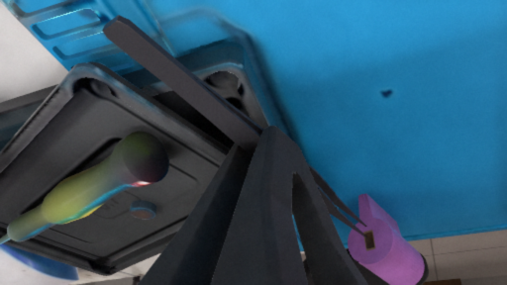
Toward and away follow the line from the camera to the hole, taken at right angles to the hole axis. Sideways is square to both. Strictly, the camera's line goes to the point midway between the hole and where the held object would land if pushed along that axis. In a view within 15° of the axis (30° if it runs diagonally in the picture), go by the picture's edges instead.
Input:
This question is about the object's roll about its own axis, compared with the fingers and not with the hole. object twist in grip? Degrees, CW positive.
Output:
+7.3°
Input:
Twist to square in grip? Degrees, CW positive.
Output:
-7.3°
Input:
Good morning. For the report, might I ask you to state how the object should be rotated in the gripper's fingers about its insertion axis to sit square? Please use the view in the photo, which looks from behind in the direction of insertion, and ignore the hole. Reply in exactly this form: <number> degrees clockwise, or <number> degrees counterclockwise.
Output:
7.3 degrees counterclockwise
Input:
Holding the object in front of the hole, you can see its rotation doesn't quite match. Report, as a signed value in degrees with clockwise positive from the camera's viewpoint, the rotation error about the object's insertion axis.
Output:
+7.6 degrees
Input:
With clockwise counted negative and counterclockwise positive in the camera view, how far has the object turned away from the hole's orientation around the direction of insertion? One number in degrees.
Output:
-7.6°
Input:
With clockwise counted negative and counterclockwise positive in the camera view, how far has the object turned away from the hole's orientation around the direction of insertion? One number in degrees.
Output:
-7.6°
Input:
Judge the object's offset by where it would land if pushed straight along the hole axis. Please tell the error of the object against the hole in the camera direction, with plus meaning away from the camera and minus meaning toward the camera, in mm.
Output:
+1.9 mm
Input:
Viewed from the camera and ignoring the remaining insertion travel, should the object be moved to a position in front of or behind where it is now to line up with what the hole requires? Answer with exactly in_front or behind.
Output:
in_front
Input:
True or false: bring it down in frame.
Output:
True
